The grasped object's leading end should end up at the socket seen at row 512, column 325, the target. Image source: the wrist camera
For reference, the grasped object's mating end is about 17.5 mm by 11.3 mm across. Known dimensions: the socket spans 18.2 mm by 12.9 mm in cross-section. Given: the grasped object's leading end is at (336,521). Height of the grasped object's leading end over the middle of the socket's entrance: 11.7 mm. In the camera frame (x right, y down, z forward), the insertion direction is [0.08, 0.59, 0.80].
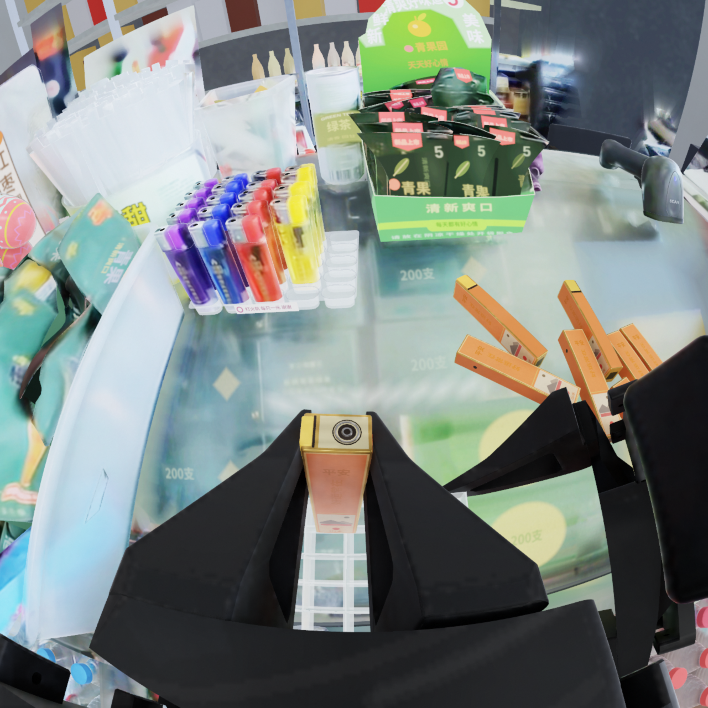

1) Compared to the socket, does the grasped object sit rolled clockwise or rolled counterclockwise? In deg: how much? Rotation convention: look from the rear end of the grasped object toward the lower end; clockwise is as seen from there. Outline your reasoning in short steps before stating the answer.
Across its lower end, its midline runs from (316,520) to (356,521)
Matched to the socket, that would run from (316,521) to (356,521)
So it's rolled about 1° clockwise
So: 1 degree clockwise
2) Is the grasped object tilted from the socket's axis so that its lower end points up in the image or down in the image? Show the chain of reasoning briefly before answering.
Lower end at (336,521)
50 mm back along its center line: (336,479)
If it were straight, that would be at (316,493)
The difference has a component of 14.6 px up in the image
At about 2.97 px/mm, that's 14.6 / 2.97 = 4.9 mm
Its rear end leans asin(4.9 / 50) = 6° that way, so its lower end points down in the image
So: down
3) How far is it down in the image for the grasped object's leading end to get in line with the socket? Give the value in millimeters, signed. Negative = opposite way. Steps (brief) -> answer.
Lower end at (336,521), socket at (325,512)
Gap along the axis ≈ 11.7 mm
Pushed straight in, it lands at (339,525)
Its miss has a component of 13.2 px down in the image
Scale that way ≈ 2.01 px/mm
Offset = 13.2 / 2.01 = 6.6 mm
So: -6.6
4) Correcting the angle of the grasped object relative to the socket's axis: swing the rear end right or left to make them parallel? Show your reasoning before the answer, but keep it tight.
Lower end at (336,521)
50 mm back along its center line: (336,479)
If it were straight, that would be at (316,493)
The difference has a component of 19.4 px right
At about 3.12 px/mm, that's 19.4 / 3.12 = 6.2 mm
Its rear end leans asin(6.2 / 50) = 7° that way, so its lower end points left
So: left
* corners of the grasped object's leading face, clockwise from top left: (317,508), (356,510), (356,533), (316,532)
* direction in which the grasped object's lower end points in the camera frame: [-0.04, 0.67, 0.74]
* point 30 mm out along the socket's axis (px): (314,497)
